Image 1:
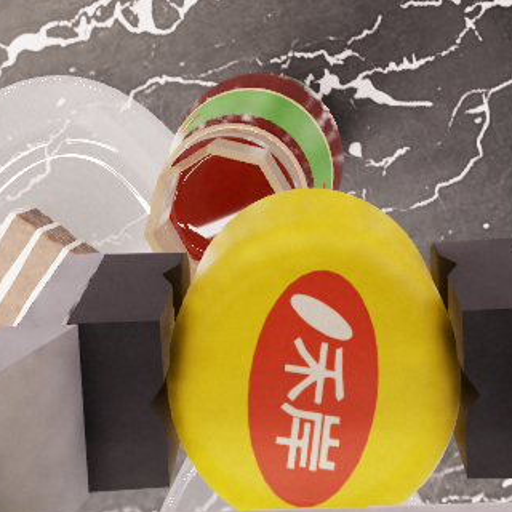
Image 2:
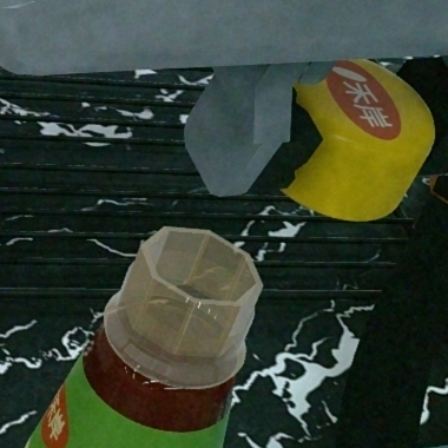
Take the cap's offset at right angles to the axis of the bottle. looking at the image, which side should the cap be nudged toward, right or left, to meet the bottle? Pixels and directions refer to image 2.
left
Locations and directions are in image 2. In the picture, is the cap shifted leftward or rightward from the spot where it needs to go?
It's shifted rightward.
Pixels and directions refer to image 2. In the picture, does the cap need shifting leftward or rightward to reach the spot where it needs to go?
It needs shifting leftward.
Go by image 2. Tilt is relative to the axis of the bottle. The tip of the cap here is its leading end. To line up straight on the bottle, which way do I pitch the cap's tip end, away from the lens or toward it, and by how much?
Toward the lens, 4.3°
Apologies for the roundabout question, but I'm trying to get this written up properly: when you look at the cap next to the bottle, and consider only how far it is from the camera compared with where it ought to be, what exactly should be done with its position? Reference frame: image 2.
Move it closer to the camera
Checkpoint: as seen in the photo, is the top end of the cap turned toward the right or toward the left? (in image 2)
right
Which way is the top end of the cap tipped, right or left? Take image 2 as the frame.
It's tipped right.
